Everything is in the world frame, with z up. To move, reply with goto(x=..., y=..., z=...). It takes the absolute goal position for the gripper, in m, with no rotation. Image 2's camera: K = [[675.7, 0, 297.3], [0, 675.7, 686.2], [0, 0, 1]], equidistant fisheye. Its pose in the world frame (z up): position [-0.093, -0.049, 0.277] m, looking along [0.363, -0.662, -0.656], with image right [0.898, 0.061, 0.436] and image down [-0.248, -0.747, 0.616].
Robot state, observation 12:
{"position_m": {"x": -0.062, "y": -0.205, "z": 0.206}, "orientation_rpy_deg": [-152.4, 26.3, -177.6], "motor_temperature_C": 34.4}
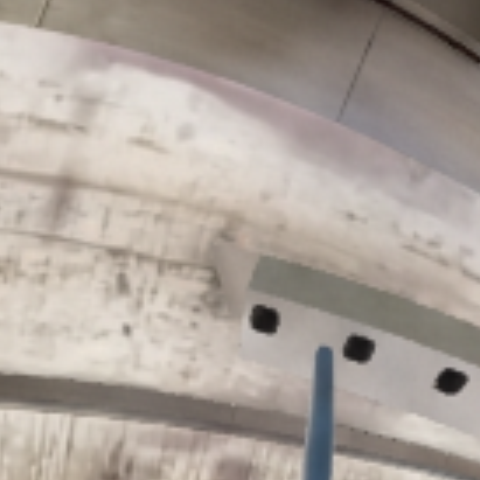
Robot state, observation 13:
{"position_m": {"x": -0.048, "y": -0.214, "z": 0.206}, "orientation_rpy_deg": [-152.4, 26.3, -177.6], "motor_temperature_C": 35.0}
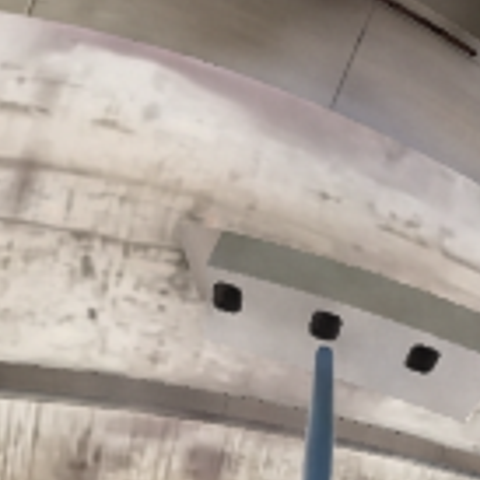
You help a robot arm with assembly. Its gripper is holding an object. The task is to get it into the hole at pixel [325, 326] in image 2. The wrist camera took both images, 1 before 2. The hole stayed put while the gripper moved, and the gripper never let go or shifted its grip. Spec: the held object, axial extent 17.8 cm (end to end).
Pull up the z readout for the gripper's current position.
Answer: 0.206 m
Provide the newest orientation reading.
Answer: [-152.4, 26.3, -177.6]
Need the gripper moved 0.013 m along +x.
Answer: goto(x=-0.035, y=-0.214, z=0.206)
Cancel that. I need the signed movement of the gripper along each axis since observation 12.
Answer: {"x": 0.014, "y": -0.009, "z": 0.000}
